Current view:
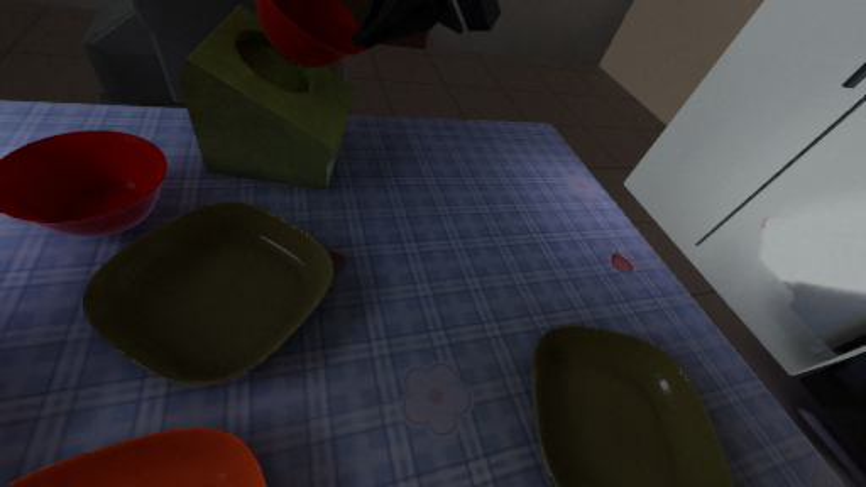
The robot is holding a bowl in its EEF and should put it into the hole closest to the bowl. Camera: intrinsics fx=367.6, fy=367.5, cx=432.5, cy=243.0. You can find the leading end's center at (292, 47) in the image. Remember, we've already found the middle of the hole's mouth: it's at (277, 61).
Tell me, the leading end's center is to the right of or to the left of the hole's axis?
Right

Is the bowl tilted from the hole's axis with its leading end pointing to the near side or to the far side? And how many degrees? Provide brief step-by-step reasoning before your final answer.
If it were straight, the bowl would be seen about 61° from end-on
It's seen about 62° from end-on
Its back end leans 62 - 61 = 1° to the far side, so its leading end points to the near side
Final answer: Near side, 1°

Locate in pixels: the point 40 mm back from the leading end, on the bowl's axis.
(310, 13)

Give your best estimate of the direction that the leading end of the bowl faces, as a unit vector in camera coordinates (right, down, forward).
[-0.66, 0.49, 0.58]

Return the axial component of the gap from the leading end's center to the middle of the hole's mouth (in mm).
14.5 mm

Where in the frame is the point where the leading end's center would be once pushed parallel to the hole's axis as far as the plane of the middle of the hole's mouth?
(286, 58)
